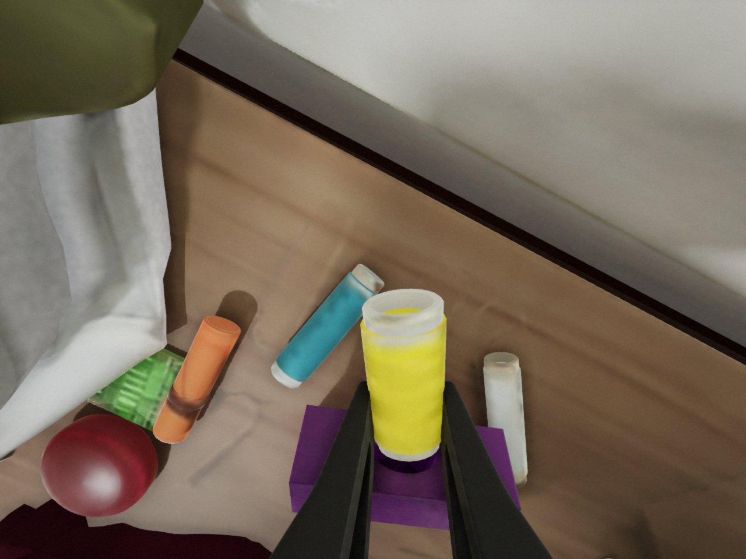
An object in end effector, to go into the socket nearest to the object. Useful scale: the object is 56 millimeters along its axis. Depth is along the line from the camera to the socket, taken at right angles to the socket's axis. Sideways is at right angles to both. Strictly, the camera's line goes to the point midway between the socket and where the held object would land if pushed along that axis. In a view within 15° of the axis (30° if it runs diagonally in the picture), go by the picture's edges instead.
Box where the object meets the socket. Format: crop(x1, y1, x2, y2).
crop(270, 230, 530, 490)
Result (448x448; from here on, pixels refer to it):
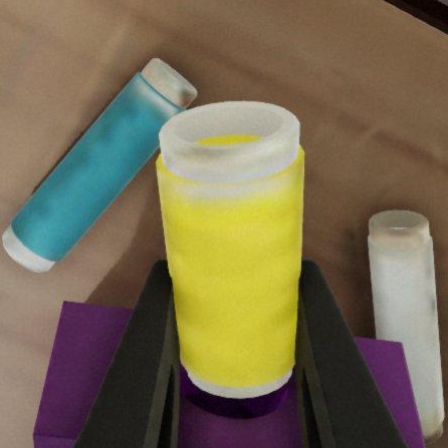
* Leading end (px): [239, 370]
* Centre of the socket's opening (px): [230, 380]
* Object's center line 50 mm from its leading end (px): [225, 157]
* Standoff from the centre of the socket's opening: 4.3 mm
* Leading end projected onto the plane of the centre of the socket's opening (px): [234, 380]
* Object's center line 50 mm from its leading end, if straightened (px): [313, 199]
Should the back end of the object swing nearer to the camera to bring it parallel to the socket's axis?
Yes
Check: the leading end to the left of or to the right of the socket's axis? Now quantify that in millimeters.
Right, 0.7 mm
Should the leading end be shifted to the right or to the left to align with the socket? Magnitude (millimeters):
Left, 0.7 mm
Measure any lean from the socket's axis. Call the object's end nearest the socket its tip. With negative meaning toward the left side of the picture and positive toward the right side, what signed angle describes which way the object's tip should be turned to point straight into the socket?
-15°
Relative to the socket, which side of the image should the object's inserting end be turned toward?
Left
